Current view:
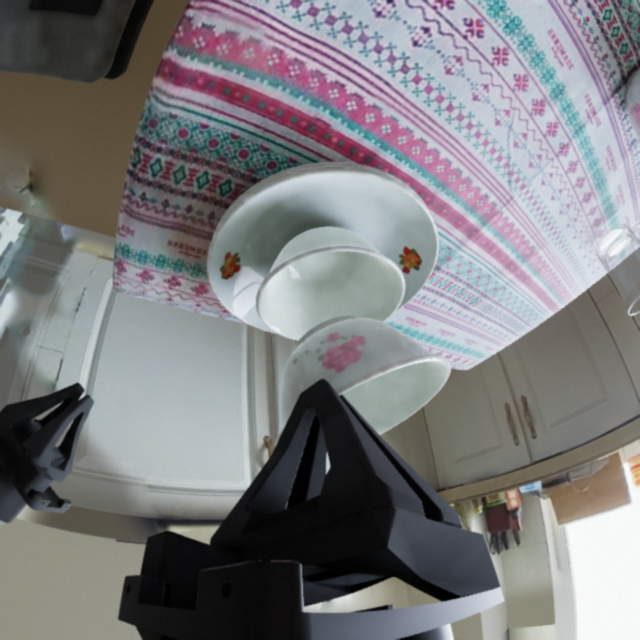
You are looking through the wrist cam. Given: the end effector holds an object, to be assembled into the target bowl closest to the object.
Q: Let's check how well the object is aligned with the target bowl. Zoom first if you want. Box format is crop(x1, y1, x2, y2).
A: crop(160, 170, 490, 500)
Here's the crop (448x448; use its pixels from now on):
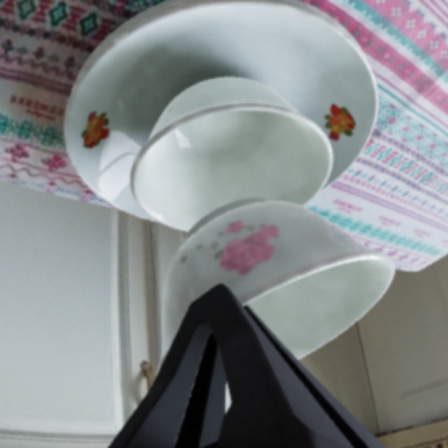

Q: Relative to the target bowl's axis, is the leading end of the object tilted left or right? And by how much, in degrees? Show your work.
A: Leading end at (233,237)
50 mm back along its center line: (279,328)
If it were straight, that would be at (248,339)
The difference has a component of 32.5 px right
At about 2.4 px/mm, that's 32.5 / 2.4 = 13.5 mm
Its tail end leans asin(13.5 / 50) = 16° that way, so its leading end points left
Answer: Left, 16°

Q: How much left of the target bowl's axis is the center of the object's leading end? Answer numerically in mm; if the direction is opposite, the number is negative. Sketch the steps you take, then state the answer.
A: Leading end at (233,237), target bowl at (234,181)
Gap along the axis ≈ 35.7 mm
Pushed straight in, it lands at (223,177)
Its miss has a component of 9.7 px left
Scale that way ≈ 1.92 px/mm
Offset = 9.7 / 1.92 = 5.1 mm
Answer: 5.1

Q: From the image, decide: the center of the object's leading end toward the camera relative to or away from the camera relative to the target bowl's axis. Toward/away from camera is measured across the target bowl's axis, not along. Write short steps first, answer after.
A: Leading end at (233,237), target bowl at (234,181)
Gap along the axis ≈ 35.7 mm
Pushed straight in, it lands at (223,177)
Its miss has a component of 5.8 px toward the camera
Scale that way ≈ 1.15 px/mm
Offset = 5.8 / 1.15 = 5.0 mm
Answer: Toward

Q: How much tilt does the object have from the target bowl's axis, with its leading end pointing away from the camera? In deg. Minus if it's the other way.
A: 3
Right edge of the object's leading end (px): (284,215)
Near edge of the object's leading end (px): (226,204)
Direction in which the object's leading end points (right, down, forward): [-0.37, -0.72, 0.58]
